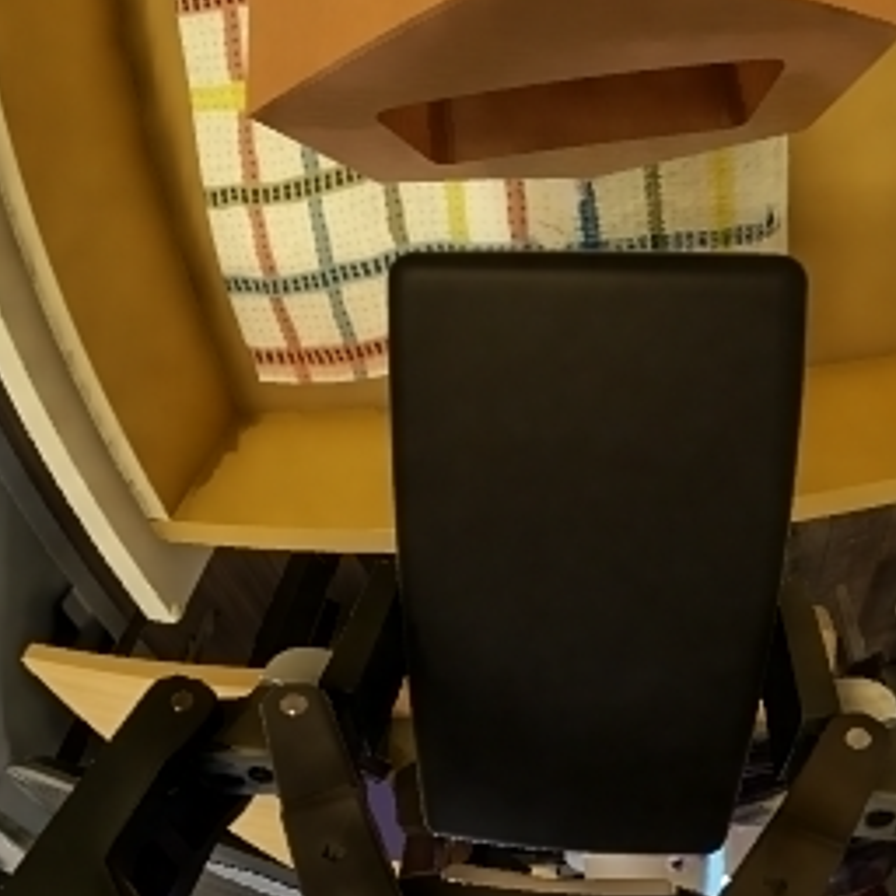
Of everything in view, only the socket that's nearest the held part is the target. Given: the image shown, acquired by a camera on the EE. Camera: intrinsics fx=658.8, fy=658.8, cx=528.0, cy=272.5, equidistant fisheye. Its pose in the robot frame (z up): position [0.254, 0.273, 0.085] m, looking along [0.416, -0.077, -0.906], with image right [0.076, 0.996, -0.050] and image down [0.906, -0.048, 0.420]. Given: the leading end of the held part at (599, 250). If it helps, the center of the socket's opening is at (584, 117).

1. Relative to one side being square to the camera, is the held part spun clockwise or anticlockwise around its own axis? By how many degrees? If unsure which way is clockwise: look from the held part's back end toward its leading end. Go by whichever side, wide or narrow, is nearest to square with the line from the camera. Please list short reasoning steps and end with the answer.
Across its leading end, its midline runs from (425, 249) to (777, 252)
Square to the camera, that would run from (423, 249) to (775, 252)
So it's rolled about 2° anticlockwise
So: anticlockwise, 2°
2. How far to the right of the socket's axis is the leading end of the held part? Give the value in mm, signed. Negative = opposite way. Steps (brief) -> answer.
Leading end at (599, 250), socket at (584, 117)
Gap along the axis ≈ 27.5 mm
Pushed straight in, it lands at (583, 118)
Its miss has a component of 1.8 px to the left
Scale that way ≈ 4.86 px/mm
Offset = 1.8 / 4.86 = 0.4 mm
So: -0.4
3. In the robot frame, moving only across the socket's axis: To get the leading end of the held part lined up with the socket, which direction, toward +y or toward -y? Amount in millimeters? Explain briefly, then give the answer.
Move to the right ≈ 0.4 mm, along [-0.08, 1.00, 0.00]
Move further from the camera ≈ -0.7 mm, along [0.47, 0.04, -0.88]
y: 0.4 × 1.0 + -0.7 × 0.04 = 0.4 mm
So: +y, 0.4 mm
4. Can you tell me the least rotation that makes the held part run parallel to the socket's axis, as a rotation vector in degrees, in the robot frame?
[-3, -6, 6]
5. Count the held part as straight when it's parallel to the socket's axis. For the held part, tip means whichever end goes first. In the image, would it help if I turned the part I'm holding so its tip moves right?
No
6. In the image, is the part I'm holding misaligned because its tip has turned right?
Yes
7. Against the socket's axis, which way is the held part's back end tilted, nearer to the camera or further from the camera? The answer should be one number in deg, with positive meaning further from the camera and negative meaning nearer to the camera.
+5
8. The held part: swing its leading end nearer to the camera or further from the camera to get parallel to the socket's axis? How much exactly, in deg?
further, 5°
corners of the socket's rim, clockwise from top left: (366, 112), (792, 56), (743, 128), (437, 166)
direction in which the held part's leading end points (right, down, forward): [0.00, -1.00, -0.04]
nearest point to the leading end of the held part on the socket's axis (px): (601, 250)
